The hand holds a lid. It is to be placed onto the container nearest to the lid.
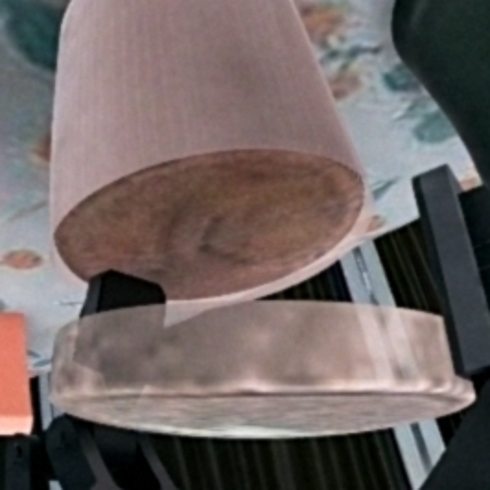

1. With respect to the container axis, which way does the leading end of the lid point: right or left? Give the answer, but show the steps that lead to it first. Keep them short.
Leading end at (262, 364)
10 mm back along its center line: (263, 413)
If it were straight, that would be at (274, 412)
The difference has a component of 11.1 px left
At about 5.16 px/mm, that's 11.1 / 5.16 = 2.2 mm
Its tail end leans asin(2.2 / 10) = 13° that way, so its leading end points right
Final answer: right

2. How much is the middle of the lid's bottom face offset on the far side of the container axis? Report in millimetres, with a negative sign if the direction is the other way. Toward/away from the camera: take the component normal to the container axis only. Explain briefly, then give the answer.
Leading end at (262, 364), container at (214, 241)
Gap along the axis ≈ 33.4 mm
Pushed straight on, it lands at (229, 222)
Its miss has a component of 15.3 px towards the camera
Scale that way ≈ 2.0 px/mm
Offset = 15.3 / 2.0 = 7.6 mm
Final answer: -7.6

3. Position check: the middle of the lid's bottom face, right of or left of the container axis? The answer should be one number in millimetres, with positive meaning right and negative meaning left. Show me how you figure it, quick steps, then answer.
Leading end at (262, 364), container at (214, 241)
Gap along the axis ≈ 33.4 mm
Pushed straight on, it lands at (229, 222)
Its miss has a component of 18.0 px right
Scale that way ≈ 4.31 px/mm
Offset = 18.0 / 4.31 = 4.2 mm
Final answer: 4.2

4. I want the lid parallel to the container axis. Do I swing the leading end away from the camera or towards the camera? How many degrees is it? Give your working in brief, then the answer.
If it were straight, the lid would be seen about 77° from end-on
It's seen about 78° from end-on
Its tail end leans 78 - 77 = 1° away from the camera, so its leading end points towards the camera
Final answer: 1° away
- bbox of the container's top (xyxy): [57, 145, 363, 301]
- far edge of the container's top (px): (228, 295)
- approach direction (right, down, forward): [-0.26, -0.78, 0.57]
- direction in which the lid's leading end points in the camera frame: [-0.04, -0.81, 0.58]
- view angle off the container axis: 63°
